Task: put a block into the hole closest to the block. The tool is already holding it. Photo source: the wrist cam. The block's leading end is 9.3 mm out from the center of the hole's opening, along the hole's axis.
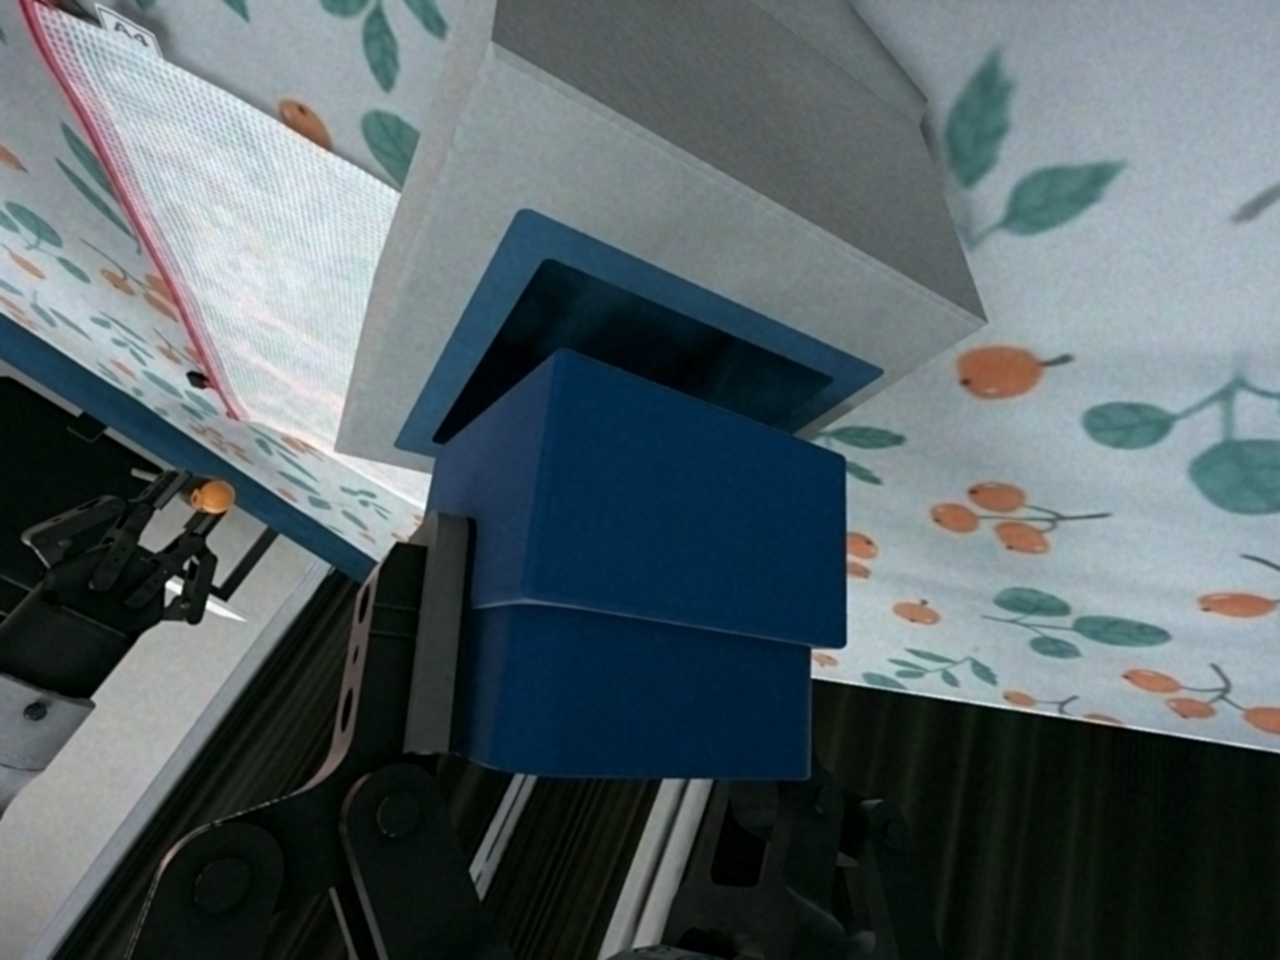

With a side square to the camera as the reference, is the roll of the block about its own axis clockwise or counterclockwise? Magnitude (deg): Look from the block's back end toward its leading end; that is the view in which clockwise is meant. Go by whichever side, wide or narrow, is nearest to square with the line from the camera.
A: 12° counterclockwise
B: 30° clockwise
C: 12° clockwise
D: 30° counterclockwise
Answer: B
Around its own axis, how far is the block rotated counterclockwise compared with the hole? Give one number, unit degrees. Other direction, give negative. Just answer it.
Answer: -2
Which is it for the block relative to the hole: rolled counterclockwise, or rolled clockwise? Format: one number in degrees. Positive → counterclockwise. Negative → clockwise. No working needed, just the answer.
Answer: -2
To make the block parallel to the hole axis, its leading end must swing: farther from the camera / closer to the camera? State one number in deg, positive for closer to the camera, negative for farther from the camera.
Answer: -10
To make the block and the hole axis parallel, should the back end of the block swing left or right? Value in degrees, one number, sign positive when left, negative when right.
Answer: -6
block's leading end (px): (627, 451)
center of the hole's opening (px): (620, 412)
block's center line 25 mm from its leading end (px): (615, 569)
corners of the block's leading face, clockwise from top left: (435, 448), (560, 342), (849, 454), (663, 509)
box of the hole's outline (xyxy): [429, 255, 837, 501]
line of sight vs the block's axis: 70°
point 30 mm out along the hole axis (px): (621, 541)
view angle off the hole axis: 56°
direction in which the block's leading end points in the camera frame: [0.09, -0.95, 0.30]
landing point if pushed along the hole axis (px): (627, 414)
